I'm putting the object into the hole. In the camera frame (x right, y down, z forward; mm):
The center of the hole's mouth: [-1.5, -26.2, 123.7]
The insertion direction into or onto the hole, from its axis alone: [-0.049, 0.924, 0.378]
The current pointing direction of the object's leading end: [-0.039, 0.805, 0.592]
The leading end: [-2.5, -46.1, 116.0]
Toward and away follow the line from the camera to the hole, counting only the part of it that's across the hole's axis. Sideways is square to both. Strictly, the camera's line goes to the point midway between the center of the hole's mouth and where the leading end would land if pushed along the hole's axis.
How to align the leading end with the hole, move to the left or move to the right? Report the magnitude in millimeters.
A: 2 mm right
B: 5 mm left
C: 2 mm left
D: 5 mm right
A
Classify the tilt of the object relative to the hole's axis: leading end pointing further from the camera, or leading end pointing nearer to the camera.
Further
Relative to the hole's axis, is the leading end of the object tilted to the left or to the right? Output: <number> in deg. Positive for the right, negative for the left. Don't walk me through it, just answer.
1
